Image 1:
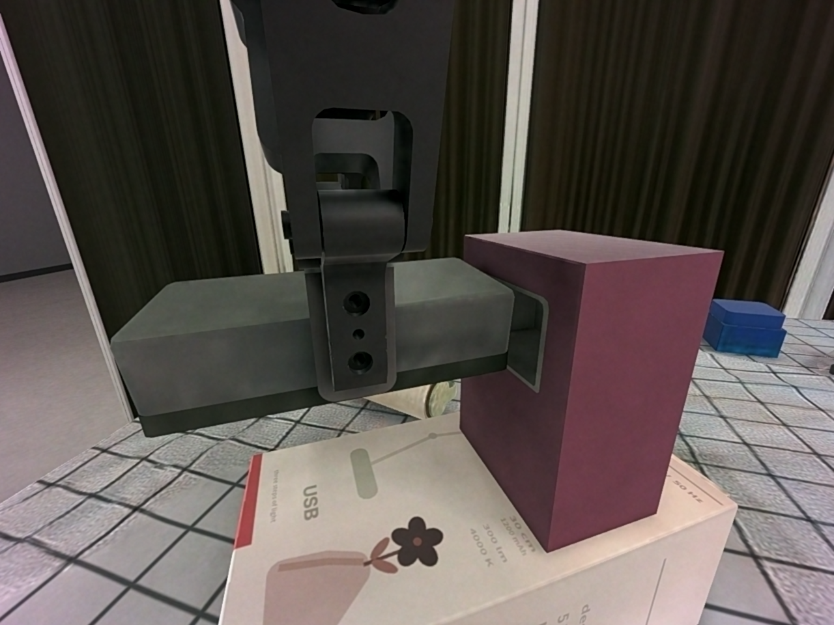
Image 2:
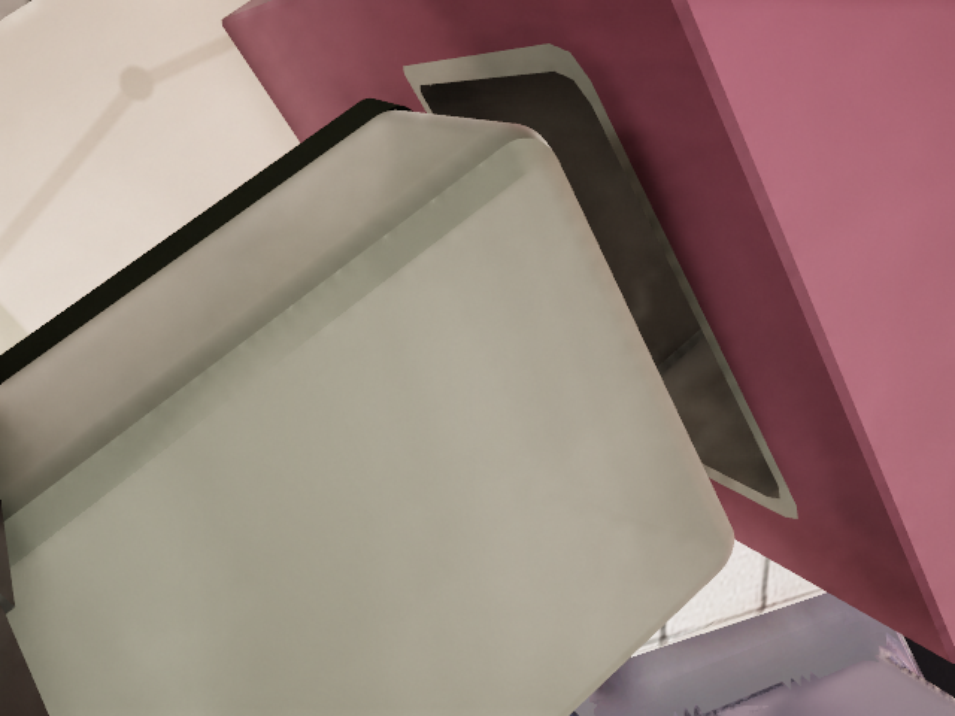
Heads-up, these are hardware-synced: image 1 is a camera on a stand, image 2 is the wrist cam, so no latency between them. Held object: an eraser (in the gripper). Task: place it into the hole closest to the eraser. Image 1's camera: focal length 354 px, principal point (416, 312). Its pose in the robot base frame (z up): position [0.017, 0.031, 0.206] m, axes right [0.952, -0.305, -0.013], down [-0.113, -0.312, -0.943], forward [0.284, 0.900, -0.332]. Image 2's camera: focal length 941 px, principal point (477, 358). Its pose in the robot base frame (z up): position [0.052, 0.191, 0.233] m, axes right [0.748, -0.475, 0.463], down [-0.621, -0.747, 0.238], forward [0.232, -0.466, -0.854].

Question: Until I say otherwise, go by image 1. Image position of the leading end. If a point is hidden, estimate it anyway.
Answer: (481, 307)

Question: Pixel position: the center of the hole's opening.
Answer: (501, 322)

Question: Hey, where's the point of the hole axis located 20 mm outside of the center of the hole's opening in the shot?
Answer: (454, 329)

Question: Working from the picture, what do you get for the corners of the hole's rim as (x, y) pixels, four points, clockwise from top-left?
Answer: (474, 272), (544, 302), (535, 387), (472, 336)

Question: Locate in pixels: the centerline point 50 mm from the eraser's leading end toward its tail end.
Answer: (354, 324)

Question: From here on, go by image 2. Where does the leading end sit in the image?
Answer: (564, 316)

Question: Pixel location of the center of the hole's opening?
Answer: (597, 289)

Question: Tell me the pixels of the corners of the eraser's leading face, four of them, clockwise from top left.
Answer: (379, 88), (550, 113), (750, 544), (573, 432)

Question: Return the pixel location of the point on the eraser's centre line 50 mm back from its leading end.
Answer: (117, 685)

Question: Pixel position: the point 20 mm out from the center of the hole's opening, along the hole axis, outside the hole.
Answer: (450, 412)

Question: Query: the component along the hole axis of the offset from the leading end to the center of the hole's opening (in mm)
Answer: 7.1 mm

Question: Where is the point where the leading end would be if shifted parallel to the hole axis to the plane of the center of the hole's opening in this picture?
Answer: (618, 271)

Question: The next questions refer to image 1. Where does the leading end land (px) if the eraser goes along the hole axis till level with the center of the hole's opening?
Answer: (497, 305)

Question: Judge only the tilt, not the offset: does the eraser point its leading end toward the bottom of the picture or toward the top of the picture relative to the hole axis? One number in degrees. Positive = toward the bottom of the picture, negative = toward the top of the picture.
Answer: -1

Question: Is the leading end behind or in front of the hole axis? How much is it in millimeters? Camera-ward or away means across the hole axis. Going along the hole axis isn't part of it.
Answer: Behind, 0.9 mm

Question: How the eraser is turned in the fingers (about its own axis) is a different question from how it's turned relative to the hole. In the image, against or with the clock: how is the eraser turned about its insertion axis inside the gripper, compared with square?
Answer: with the clock

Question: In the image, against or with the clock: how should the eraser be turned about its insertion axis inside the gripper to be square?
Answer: against the clock

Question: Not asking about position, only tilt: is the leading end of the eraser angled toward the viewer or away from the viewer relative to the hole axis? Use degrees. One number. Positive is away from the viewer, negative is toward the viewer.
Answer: 0

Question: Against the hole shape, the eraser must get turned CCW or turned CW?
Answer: CCW
